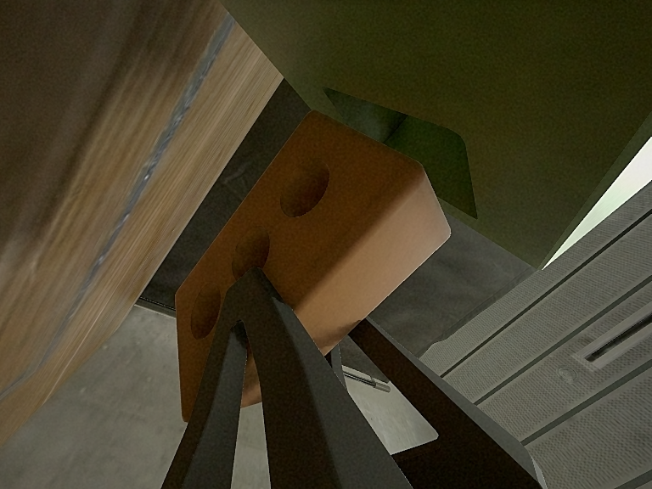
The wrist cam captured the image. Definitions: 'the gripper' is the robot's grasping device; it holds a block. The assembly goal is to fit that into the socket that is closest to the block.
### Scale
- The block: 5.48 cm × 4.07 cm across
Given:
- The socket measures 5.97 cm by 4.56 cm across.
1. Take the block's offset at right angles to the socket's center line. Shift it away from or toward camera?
Away
